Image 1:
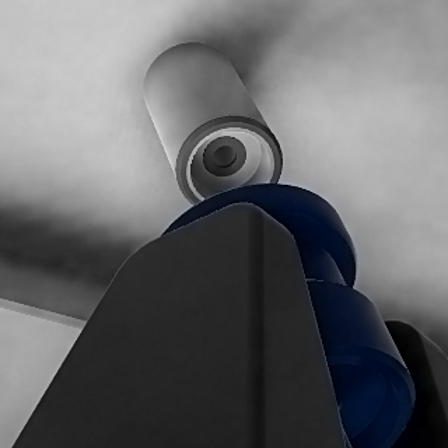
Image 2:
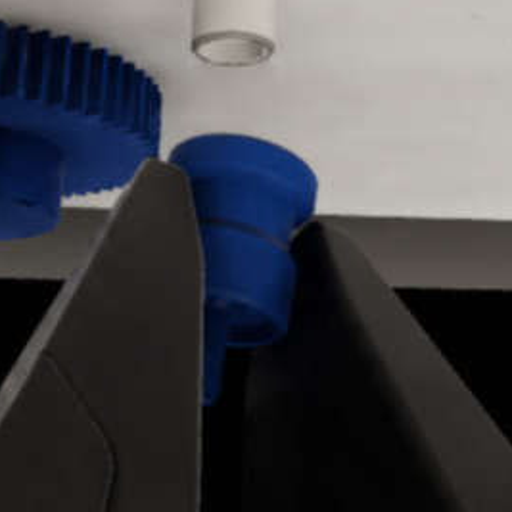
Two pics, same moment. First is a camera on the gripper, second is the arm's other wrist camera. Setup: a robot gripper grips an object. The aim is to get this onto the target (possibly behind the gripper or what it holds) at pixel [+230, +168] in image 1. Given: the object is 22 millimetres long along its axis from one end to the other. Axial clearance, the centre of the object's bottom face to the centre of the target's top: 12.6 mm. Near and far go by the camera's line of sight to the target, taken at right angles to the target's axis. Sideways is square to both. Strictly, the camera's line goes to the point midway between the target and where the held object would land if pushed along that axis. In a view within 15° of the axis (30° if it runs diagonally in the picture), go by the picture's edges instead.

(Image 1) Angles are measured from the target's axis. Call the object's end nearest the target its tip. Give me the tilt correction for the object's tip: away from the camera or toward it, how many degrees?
Away from the camera, 15°
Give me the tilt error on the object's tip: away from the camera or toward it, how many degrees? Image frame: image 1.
Toward the camera, 15°
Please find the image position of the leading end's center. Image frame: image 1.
(243, 259)
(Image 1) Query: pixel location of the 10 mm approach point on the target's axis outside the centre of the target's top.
(260, 228)
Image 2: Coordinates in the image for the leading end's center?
(243, 169)
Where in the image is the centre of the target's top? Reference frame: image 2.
(232, 52)
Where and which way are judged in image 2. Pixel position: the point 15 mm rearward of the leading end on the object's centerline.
(212, 318)
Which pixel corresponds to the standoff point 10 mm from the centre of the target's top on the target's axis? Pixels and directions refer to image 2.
(230, 148)
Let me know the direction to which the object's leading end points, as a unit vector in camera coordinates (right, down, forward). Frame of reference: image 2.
[0.20, -0.83, 0.52]
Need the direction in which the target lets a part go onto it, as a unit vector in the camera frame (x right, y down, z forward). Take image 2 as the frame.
[0.03, -0.94, 0.35]
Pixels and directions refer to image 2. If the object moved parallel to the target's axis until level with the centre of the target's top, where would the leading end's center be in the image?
(245, 47)
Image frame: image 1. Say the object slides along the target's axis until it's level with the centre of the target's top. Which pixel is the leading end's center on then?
(207, 181)
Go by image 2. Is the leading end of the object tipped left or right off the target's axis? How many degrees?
Right, 10°
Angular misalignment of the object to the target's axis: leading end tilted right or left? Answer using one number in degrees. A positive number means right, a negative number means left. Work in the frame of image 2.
10
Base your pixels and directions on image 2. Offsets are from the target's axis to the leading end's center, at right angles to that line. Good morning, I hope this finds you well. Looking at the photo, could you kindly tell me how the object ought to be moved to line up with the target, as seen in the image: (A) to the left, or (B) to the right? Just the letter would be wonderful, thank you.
A
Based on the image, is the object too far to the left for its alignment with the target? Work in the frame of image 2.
No
